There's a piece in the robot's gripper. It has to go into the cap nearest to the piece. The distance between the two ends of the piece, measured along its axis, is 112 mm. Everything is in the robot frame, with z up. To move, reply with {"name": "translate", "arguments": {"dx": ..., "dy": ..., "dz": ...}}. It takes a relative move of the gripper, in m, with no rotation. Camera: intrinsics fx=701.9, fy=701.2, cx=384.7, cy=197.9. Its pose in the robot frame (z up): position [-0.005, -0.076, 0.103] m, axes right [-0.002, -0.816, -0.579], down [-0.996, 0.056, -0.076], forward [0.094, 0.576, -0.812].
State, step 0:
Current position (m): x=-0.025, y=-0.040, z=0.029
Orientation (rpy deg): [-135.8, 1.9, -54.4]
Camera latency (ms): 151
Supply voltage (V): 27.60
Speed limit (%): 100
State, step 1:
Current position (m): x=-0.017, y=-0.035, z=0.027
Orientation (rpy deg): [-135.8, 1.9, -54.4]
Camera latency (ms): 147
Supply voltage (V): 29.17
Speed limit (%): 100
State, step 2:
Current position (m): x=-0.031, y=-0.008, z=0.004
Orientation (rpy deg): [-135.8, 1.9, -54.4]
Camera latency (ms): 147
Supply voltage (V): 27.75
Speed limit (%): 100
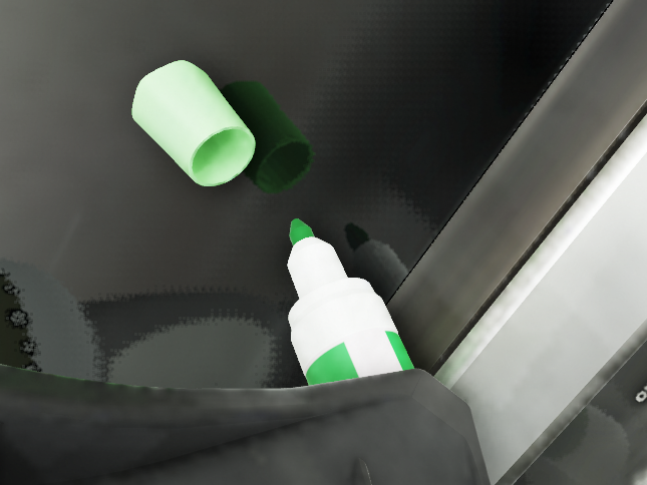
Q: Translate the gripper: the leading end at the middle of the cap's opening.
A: {"name": "translate", "arguments": {"dx": 0.014, "dy": 0.019, "dz": 0.001}}
